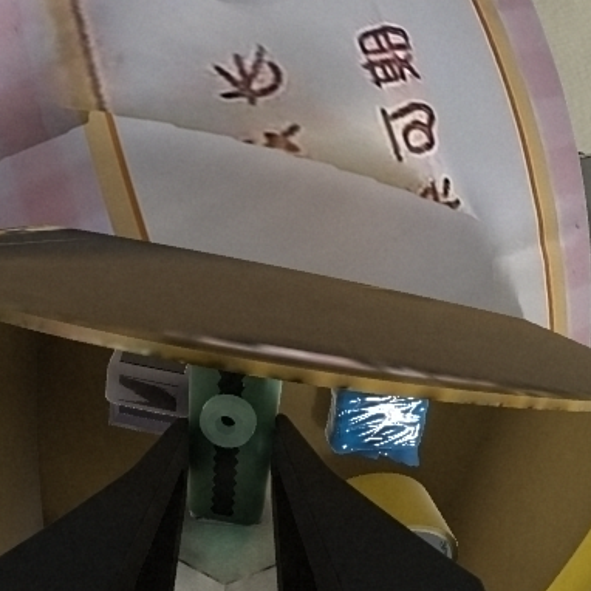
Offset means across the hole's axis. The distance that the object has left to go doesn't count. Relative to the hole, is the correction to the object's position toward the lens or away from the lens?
Away from the lens
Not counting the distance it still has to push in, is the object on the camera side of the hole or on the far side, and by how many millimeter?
On the camera side, 3 mm.
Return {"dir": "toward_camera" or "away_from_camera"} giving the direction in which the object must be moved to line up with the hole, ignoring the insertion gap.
{"dir": "away_from_camera"}
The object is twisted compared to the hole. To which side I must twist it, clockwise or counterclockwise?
Counterclockwise
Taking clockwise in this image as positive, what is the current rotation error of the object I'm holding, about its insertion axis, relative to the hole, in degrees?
+11°
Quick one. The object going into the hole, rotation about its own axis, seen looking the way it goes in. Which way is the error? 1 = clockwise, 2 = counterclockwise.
1
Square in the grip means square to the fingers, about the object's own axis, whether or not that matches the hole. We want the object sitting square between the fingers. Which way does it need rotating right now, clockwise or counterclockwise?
It needs rotating counterclockwise, by 11°.
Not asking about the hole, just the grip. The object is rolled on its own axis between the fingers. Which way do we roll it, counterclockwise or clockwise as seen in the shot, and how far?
Counterclockwise, 11°
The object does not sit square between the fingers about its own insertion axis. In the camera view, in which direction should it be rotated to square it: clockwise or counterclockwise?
Counterclockwise
